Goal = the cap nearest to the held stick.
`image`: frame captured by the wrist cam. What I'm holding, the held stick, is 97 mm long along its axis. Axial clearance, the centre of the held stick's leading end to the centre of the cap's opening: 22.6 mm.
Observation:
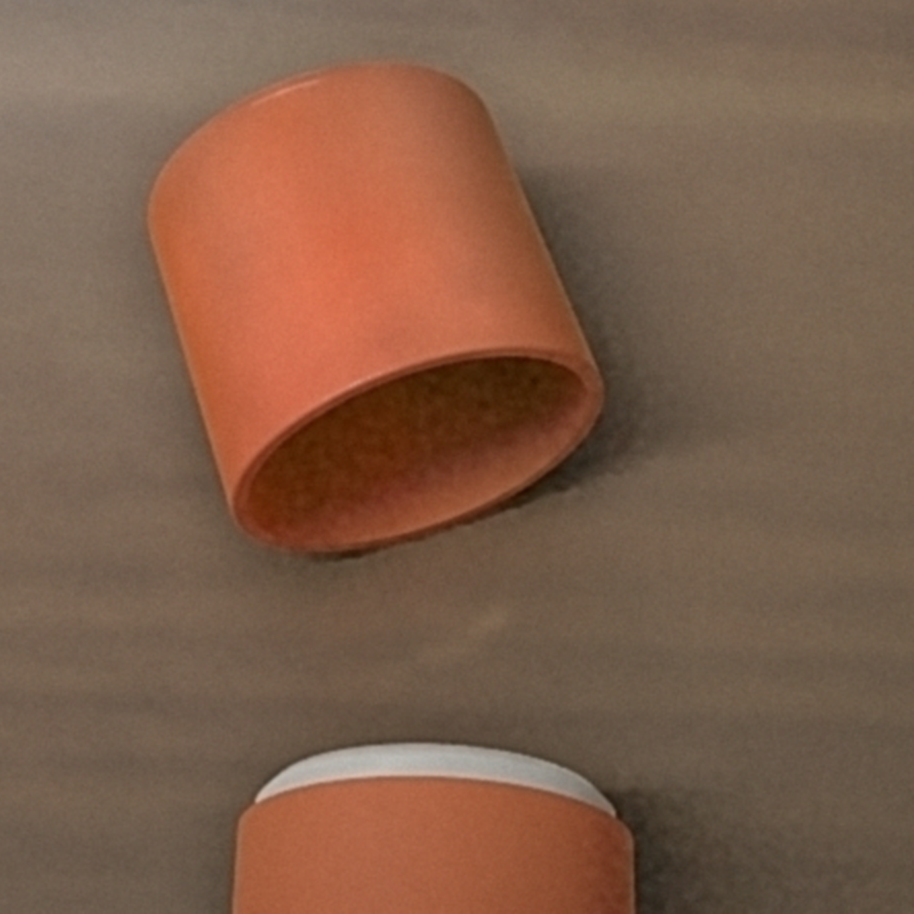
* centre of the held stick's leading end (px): [435, 797]
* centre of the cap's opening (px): [420, 454]
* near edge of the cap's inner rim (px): [397, 377]
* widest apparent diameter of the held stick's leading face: 359 px
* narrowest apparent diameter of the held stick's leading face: 111 px
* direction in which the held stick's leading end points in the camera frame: [0.05, -0.79, 0.61]
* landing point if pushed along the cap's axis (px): [331, 479]

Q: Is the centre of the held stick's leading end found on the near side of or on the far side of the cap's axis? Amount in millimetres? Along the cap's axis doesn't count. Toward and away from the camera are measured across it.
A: near side, 1.1 mm

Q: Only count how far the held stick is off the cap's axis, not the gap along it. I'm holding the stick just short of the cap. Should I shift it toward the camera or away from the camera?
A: I should shift it away from the camera.

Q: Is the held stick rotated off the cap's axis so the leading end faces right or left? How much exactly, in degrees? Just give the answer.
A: right, 20°

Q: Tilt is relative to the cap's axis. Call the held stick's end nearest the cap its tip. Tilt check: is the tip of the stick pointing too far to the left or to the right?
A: right
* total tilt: 20°
